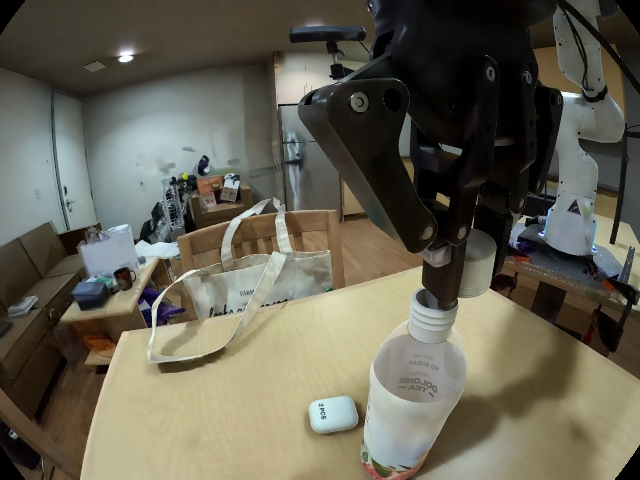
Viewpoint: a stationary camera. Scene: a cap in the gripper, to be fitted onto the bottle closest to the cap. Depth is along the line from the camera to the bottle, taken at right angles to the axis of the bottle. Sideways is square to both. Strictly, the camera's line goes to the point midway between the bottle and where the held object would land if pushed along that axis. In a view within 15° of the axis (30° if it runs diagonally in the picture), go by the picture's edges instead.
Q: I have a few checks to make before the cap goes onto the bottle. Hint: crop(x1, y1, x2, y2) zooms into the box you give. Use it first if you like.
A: crop(380, 190, 550, 360)
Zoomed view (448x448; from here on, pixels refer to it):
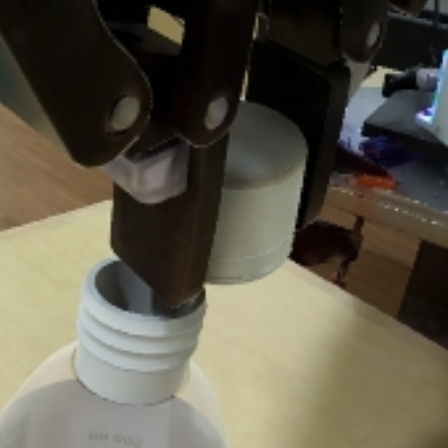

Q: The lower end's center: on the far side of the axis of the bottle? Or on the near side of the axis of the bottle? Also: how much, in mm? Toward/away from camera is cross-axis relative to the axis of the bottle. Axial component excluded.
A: 10.4 mm to the far side

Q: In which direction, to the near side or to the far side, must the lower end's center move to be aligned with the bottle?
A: Near side

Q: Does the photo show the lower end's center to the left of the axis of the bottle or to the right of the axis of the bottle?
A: Right

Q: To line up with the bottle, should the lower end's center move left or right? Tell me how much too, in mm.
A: 13.0 mm left

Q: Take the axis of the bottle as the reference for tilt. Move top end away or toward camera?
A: away

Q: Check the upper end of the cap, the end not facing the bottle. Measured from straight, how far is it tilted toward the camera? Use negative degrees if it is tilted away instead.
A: 12°

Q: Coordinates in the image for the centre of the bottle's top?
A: (146, 285)

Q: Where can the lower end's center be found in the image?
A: (218, 232)

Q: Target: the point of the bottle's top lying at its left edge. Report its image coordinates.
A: (87, 274)

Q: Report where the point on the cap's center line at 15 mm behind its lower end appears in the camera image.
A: (226, 172)

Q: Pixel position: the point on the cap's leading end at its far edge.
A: (222, 187)

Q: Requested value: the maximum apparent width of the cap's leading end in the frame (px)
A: 149

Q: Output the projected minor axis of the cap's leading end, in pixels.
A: 98

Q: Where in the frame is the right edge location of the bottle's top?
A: (206, 295)

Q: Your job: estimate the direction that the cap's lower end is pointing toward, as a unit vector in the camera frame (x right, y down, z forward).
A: [0.20, 0.86, 0.48]

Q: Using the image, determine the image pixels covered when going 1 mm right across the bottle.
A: 4.8

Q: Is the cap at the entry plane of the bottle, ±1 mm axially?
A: No

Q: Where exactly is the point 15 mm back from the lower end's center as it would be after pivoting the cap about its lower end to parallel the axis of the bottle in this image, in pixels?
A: (230, 165)
